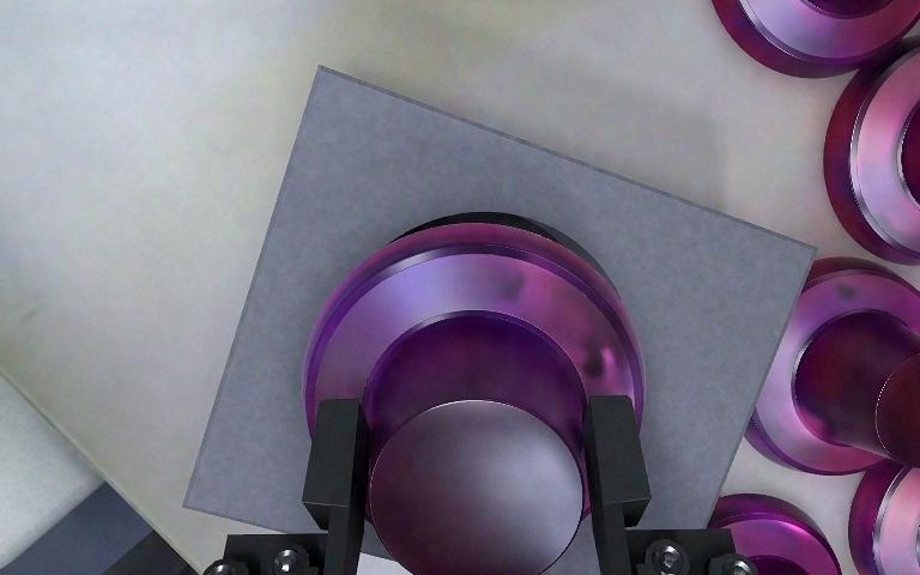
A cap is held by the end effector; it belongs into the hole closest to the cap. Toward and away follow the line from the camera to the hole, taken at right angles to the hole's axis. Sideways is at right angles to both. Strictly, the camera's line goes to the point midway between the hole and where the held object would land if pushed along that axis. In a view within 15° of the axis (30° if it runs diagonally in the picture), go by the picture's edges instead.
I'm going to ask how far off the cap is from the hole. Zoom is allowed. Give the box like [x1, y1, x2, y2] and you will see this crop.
[150, 25, 700, 575]
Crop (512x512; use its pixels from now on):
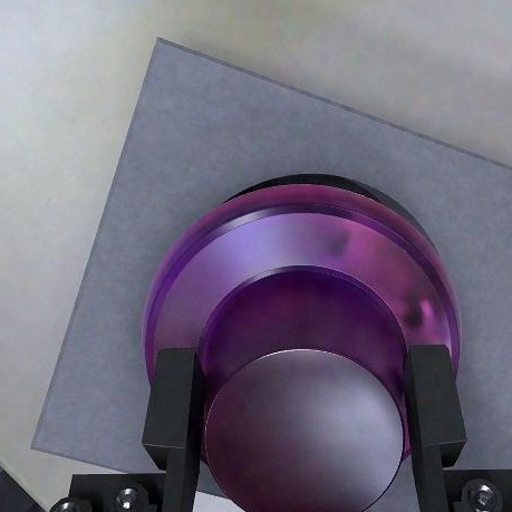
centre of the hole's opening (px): [310, 319]
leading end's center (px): [301, 342]
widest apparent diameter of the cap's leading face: 319 px
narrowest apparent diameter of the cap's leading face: 298 px
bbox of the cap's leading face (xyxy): [143, 184, 461, 483]
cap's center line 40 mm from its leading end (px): [303, 424]
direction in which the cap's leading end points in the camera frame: [0.01, -0.24, 0.97]
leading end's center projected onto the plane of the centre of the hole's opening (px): [292, 322]
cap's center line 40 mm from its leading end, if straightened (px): [330, 407]
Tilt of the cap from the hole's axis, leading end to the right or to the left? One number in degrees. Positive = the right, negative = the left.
8
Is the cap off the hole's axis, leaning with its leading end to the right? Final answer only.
yes
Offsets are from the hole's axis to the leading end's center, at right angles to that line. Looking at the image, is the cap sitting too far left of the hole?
Yes
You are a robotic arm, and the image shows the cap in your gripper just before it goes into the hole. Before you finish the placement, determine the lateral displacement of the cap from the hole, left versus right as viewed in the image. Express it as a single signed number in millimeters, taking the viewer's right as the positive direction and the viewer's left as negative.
-4.7 mm
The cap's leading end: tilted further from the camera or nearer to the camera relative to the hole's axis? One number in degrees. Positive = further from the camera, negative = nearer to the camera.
-1
